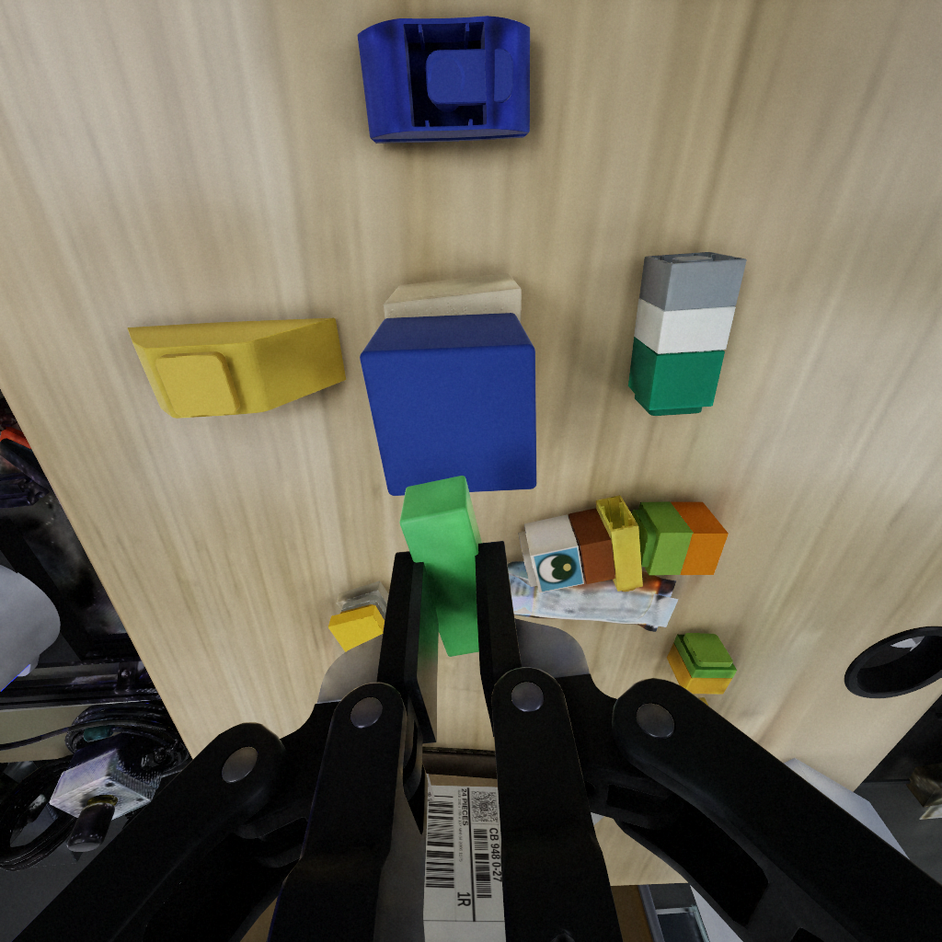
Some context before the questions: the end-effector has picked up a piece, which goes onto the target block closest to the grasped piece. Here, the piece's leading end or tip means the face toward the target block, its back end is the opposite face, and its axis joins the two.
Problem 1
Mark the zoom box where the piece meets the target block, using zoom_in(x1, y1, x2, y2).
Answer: zoom_in(220, 310, 640, 730)
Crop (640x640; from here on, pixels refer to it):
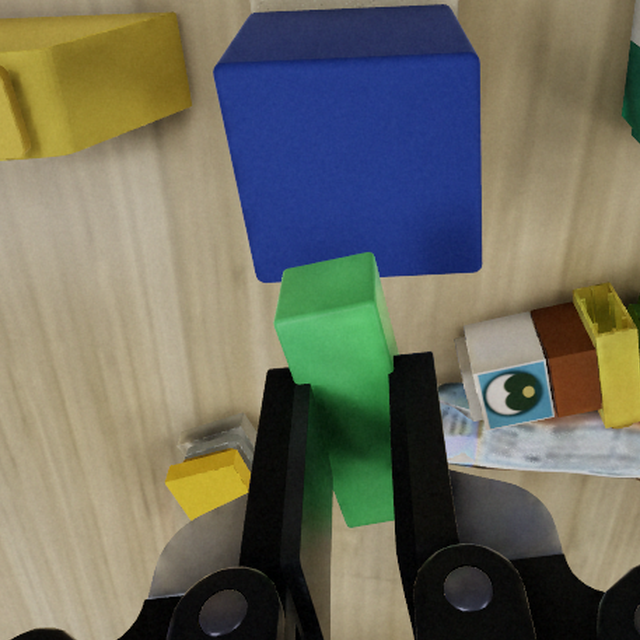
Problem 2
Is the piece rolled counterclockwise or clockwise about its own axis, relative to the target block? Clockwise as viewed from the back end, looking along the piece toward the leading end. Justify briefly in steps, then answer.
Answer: Across its leading end, its midline runs from (317, 377) to (401, 361)
Matched to the target block, that would run from (316, 373) to (402, 365)
So it's rolled about 7° counterclockwise
=> counterclockwise
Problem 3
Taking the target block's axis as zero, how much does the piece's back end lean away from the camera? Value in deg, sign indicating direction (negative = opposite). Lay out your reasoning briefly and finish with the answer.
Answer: Leading end at (359, 369)
10 mm back along its center line: (360, 407)
If it were straight, that would be at (360, 407)
The difference has a component of 0.2 px towards the camera
At about 4.34 px/mm, that's 0.2 / 4.34 = 0.0 mm
Its back end leans asin(0.0 / 10) = 0° that way
=> 0
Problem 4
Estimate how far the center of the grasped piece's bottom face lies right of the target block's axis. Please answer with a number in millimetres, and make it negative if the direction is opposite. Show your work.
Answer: Leading end at (359, 369), target block at (359, 181)
Gap along the axis ≈ 34.4 mm
Pushed straight on, it lands at (357, 268)
Its miss has a component of 3.1 px left
Scale that way ≈ 4.59 px/mm
Offset = 3.1 / 4.59 = 0.7 mm
=> -0.7
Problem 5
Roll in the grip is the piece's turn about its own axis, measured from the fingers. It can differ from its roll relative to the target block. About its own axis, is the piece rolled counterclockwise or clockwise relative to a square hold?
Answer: counterclockwise
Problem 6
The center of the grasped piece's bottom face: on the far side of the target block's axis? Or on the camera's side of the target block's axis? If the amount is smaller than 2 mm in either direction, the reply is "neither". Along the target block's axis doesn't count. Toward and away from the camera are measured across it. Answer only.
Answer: far side
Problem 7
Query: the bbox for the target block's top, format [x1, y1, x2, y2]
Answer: [210, 43, 483, 295]
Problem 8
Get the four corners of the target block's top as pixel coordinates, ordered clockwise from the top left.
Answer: (210, 69), (480, 43), (483, 274), (258, 295)
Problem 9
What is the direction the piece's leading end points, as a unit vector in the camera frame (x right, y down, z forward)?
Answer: [-0.04, -0.51, 0.86]
